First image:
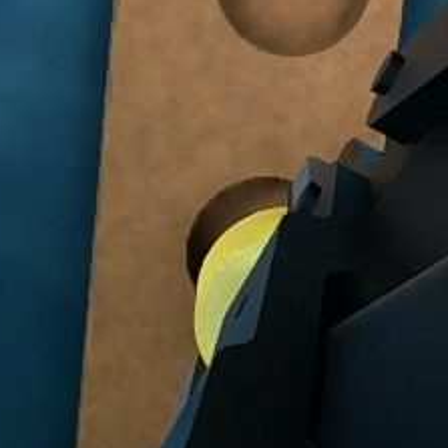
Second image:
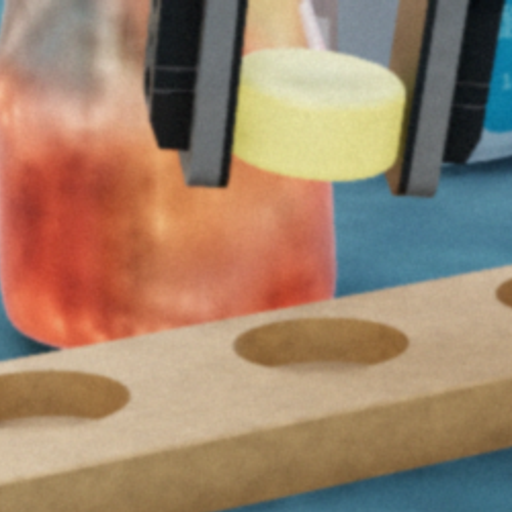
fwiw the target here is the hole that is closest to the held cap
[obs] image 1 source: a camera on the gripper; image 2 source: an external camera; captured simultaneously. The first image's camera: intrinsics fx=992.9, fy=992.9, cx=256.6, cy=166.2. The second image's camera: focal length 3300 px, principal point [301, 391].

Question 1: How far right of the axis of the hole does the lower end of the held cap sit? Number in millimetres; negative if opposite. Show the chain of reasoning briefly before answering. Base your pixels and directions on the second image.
Leading end at [308, 151], hole at [320, 343]
Gap along the axis ≈ 35.2 mm
Pushed straight in, it lands at [313, 351]
Its miss has a component of 7.8 px left
Scale that way ≈ 5.83 px/mm
Offset = 7.8 / 5.83 = 1.3 mm
Answer: -1.3
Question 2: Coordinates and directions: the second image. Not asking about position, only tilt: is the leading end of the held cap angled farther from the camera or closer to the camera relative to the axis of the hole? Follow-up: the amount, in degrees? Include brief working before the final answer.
If it were straight, the held cap would be seen about 76° from end-on
It's seen about 70° from end-on
Its tail end leans 76 - 70 = 6° closer to the camera, so its leading end points farther from the camera
Answer: 6° farther
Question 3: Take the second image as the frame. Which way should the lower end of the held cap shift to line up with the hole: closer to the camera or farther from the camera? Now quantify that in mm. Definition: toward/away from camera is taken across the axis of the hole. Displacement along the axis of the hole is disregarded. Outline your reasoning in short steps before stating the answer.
The second image: leading end at [308, 151], hole at [320, 343]
The first image: leading end at [288, 291], hole at [263, 252]
Let g be the gap along the axis, d the offset away from the second image's camera, and s the offset to the right in the second image
s ≈ -1.3 mm
In the second image it looks 32.3 mm out along the axis: 0.95 g + 0.31 d = 32.3
In the first image it looks 7.5 mm out along the axis: 0.33 g + 0.88 d + 0.33 s = 7.5
Solving: g = 35.4 mm, d = -4.3 mm
Answer: 4.3 mm farther
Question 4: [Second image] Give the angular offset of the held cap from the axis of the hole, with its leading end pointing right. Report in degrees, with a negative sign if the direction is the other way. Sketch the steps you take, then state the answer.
Leading end at [308, 151]
10 mm back along its center line: [316, 95]
If it were straight, that would be at [307, 93]
The difference has a component of 8.8 px right
At about 6.01 px/mm, that's 8.8 / 6.01 = 1.5 mm
Its tail end leans asin(1.5 / 10) = 9° that way, so its leading end points left
Answer: -9
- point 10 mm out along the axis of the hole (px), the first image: [273, 267]
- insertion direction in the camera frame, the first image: [-0.18, -0.19, 0.97]
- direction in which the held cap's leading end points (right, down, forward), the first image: [-0.02, -0.25, 0.97]
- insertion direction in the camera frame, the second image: [0.02, 0.95, 0.32]
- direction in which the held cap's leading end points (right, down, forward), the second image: [-0.13, 0.91, 0.40]
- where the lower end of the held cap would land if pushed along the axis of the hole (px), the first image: [250, 235]
